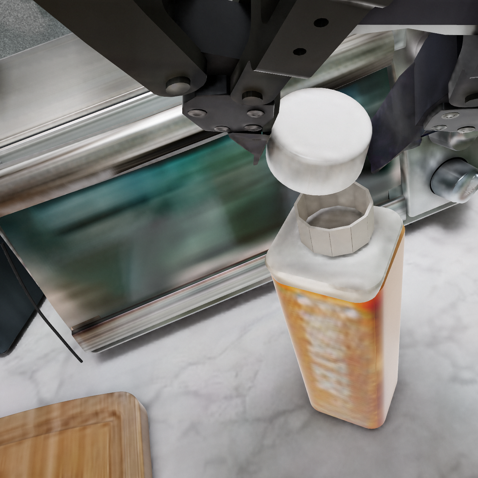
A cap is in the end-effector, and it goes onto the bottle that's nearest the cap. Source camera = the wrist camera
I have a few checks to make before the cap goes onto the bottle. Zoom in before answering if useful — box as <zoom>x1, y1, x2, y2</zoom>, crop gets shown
<zoom>230, 90, 420, 280</zoom>
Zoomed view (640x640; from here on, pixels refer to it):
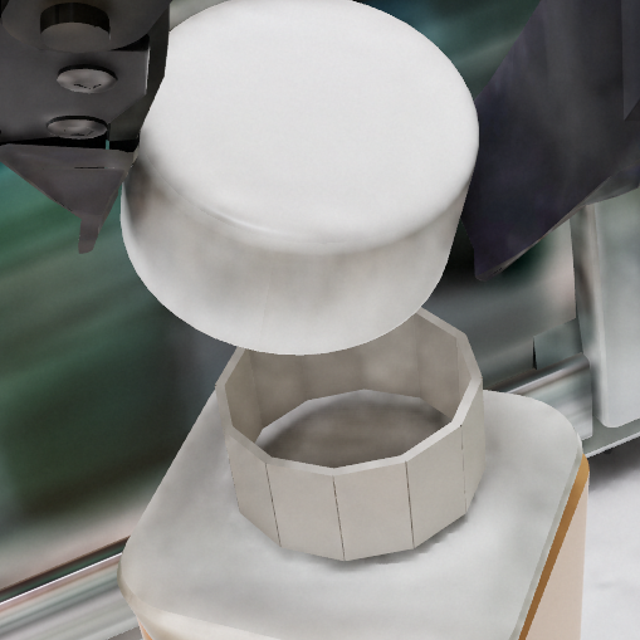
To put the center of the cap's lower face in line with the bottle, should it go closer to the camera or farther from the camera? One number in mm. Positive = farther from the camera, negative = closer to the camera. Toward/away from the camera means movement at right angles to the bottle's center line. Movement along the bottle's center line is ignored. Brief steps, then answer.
Leading end at x=282, y=227, bottle at x=345, y=382
Gap along the axis ≈ 27.4 mm
Pushed straight on, it lands at x=306, y=385
Its miss has a component of 3.2 px farther from the camera
Scale that way ≈ 4.7 px/mm
Offset = 3.2 / 4.7 = 0.7 mm
Final answer: -0.7
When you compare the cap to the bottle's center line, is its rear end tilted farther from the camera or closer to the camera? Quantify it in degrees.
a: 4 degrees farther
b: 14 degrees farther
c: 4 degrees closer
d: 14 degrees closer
d
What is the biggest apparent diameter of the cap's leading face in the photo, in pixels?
327 px
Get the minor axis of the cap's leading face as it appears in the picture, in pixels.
248 px
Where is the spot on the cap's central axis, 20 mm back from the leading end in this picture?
x=307, y=114
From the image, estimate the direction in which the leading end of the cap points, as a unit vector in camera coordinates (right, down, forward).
[0.00, 0.51, 0.86]
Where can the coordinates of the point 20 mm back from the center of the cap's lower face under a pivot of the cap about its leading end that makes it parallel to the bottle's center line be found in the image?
x=262, y=92
